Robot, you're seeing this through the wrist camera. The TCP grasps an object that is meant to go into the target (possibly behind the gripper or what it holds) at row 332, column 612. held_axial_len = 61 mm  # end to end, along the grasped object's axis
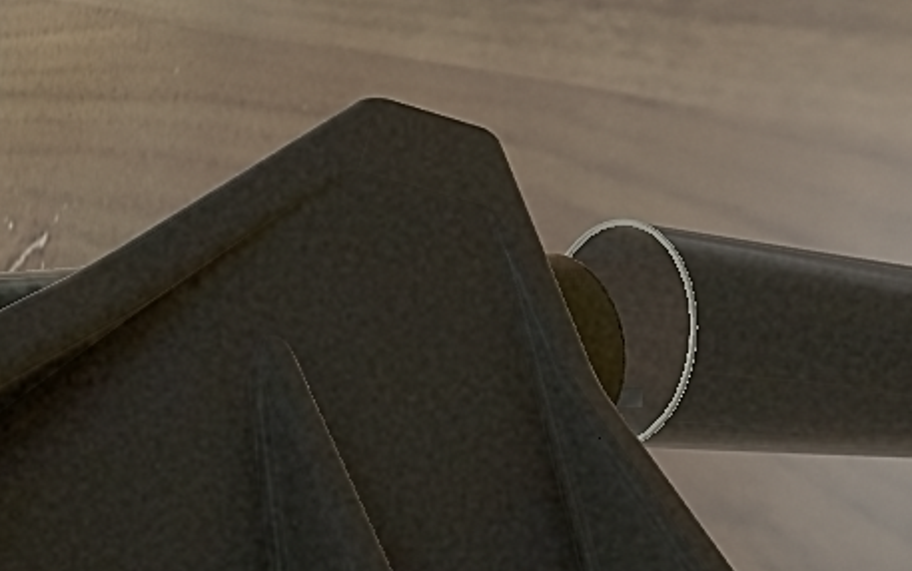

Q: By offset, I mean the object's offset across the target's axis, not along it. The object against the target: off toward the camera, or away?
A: away
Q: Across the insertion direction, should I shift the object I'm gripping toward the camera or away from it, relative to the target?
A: I should shift it toward the camera.
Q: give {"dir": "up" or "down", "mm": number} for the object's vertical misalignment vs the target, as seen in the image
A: {"dir": "down", "mm": 1.7}
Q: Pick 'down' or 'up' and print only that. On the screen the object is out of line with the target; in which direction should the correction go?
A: up
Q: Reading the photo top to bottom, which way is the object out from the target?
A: Toward the bottom
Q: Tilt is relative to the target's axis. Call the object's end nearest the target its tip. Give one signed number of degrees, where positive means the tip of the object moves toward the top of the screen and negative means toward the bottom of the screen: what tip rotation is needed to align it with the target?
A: -9
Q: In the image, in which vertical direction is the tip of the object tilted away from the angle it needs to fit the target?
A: Up
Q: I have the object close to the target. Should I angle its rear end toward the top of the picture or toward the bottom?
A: Top
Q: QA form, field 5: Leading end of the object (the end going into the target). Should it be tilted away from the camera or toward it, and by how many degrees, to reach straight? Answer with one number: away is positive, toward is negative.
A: -4°
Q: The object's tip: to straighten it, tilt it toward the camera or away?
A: Toward, by 4°.
